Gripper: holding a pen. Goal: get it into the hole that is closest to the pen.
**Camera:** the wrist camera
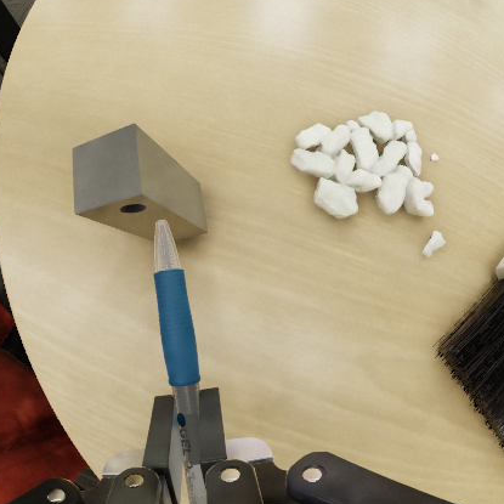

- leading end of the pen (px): [161, 221]
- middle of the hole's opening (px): [133, 208]
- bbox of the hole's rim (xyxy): [119, 204, 146, 213]
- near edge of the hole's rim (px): [132, 204]
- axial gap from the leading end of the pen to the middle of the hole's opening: 4.8 mm
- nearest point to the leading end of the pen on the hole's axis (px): [134, 221]
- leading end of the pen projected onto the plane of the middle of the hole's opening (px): [159, 208]
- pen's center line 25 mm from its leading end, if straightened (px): [169, 290]

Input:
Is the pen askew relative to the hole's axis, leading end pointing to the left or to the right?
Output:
left

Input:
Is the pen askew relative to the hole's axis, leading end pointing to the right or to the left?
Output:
left

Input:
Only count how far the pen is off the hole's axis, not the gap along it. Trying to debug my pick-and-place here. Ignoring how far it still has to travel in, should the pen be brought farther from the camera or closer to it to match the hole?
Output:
Closer

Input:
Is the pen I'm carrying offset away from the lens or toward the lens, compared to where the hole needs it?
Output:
It's offset away from the lens.

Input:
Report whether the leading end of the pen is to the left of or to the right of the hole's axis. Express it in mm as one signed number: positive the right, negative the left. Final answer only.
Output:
+9.4

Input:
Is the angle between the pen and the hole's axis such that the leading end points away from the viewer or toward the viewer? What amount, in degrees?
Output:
toward, 1 degree
